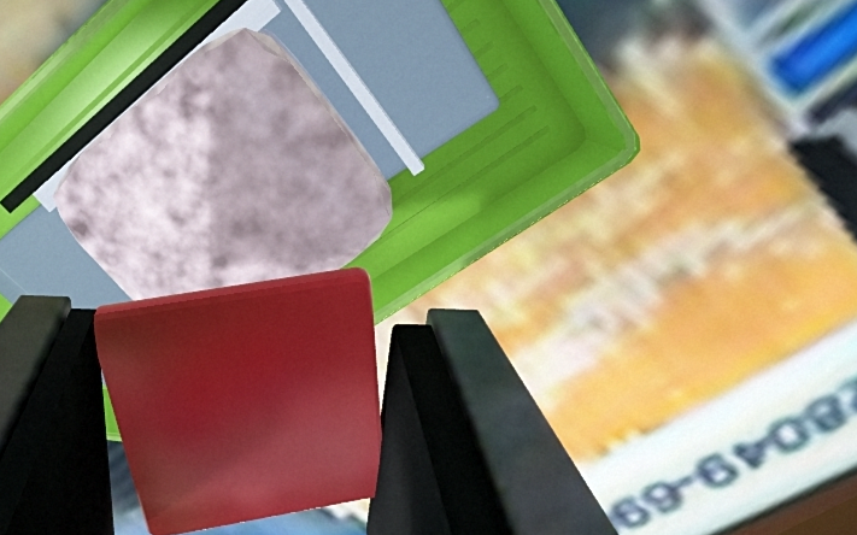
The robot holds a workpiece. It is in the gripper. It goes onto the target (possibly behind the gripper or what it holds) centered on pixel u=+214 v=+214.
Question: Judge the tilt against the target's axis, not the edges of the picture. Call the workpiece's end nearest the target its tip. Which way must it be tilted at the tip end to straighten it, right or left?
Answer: right

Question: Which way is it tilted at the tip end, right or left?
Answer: left

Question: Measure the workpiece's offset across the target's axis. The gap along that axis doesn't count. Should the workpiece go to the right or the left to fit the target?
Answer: It should go to the left.

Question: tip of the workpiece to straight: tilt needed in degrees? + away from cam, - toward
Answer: -3°

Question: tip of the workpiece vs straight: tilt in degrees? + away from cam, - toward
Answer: +3°

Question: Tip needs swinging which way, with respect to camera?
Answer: Toward the camera.
